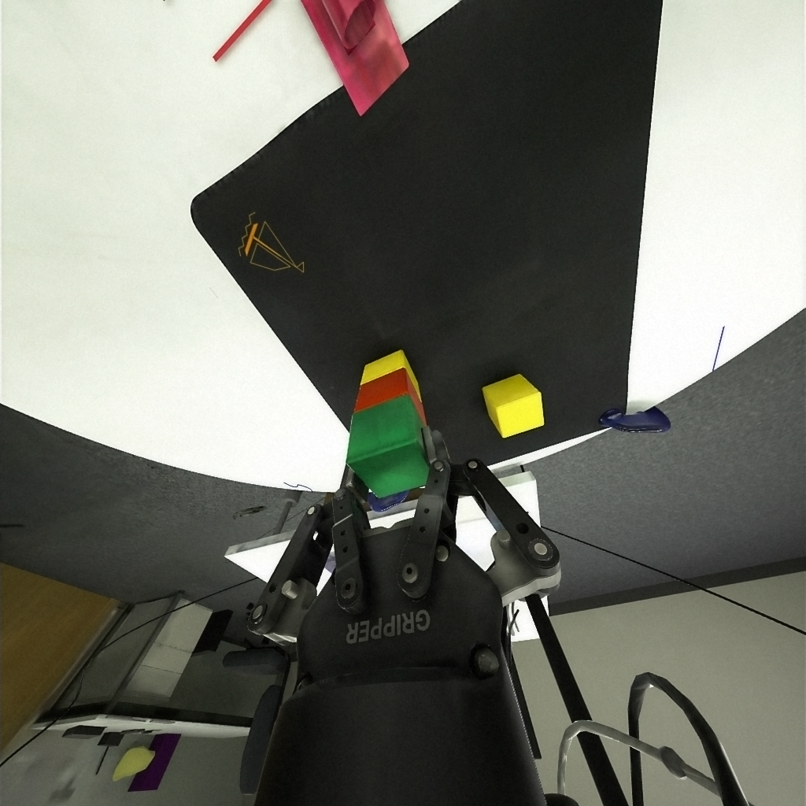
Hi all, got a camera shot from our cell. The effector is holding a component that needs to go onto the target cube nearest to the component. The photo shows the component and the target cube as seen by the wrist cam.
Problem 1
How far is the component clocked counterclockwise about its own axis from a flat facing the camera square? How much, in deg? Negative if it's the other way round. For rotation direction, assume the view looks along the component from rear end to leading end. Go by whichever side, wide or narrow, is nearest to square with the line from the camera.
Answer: 21
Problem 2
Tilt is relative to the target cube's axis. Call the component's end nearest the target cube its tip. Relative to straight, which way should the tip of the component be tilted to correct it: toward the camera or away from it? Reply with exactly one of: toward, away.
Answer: away
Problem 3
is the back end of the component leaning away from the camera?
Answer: yes
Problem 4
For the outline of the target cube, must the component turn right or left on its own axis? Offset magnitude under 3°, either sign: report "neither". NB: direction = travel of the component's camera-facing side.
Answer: neither
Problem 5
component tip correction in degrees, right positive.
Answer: 2
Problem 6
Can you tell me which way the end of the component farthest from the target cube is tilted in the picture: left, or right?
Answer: Right
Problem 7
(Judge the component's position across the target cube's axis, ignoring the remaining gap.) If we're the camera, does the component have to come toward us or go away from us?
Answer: away from us
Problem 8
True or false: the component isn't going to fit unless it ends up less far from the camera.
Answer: False
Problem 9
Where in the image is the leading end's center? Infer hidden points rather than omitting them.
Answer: (391, 423)
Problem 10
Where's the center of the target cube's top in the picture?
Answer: (392, 423)
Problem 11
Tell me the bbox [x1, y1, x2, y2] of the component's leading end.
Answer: [351, 392, 428, 449]
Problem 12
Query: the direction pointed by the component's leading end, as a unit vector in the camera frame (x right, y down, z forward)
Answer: [-0.07, -0.61, 0.79]
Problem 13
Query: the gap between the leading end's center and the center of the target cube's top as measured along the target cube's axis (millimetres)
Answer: 3.1 mm
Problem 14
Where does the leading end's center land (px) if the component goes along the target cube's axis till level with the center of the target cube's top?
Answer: (391, 421)
